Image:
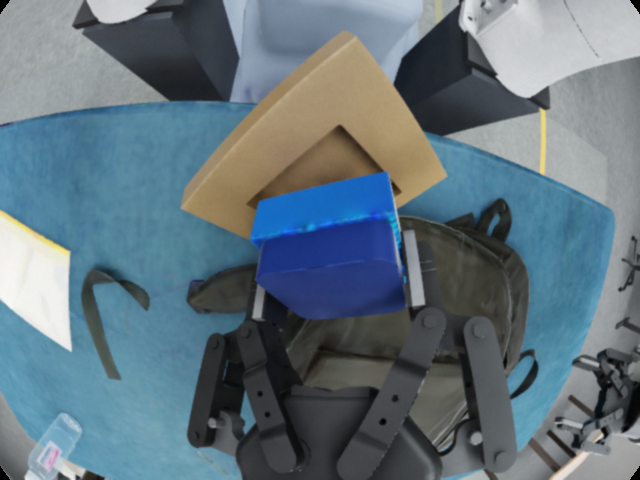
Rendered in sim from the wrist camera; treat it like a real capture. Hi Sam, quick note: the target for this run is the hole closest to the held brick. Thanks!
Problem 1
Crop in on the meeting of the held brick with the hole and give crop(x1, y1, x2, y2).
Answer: crop(190, 60, 510, 380)
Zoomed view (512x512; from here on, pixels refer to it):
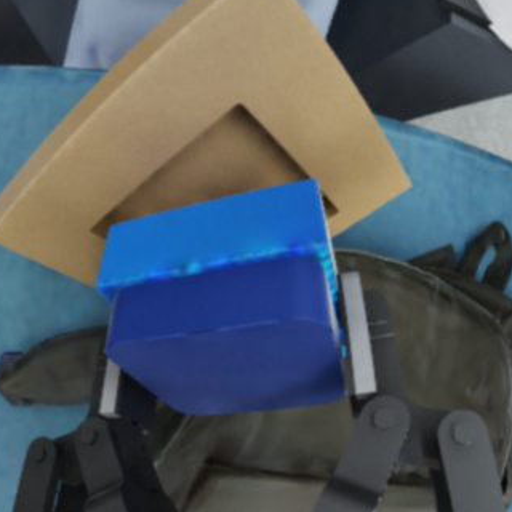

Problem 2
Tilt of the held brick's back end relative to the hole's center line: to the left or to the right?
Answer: Left

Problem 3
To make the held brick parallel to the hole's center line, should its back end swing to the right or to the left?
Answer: Right

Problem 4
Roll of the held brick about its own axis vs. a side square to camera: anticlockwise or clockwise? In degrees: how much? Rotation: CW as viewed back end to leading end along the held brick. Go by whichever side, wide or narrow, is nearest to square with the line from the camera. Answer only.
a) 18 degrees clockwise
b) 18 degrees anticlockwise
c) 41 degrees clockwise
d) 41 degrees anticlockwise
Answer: b

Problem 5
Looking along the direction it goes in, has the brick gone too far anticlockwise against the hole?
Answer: No

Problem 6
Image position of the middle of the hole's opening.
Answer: (222, 218)

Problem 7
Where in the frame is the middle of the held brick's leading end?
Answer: (238, 265)

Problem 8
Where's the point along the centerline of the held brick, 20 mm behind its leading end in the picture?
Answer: (238, 317)

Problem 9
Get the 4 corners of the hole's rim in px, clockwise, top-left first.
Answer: (88, 230), (239, 101), (339, 211), (210, 296)

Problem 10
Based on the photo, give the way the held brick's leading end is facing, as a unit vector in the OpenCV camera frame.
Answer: [0.05, -0.83, 0.56]

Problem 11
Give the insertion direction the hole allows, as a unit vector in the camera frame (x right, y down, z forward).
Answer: [-0.19, -0.79, 0.58]

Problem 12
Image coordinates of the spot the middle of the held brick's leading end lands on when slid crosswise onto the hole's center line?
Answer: (236, 265)

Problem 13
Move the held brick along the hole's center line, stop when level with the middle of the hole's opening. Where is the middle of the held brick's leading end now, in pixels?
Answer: (224, 218)
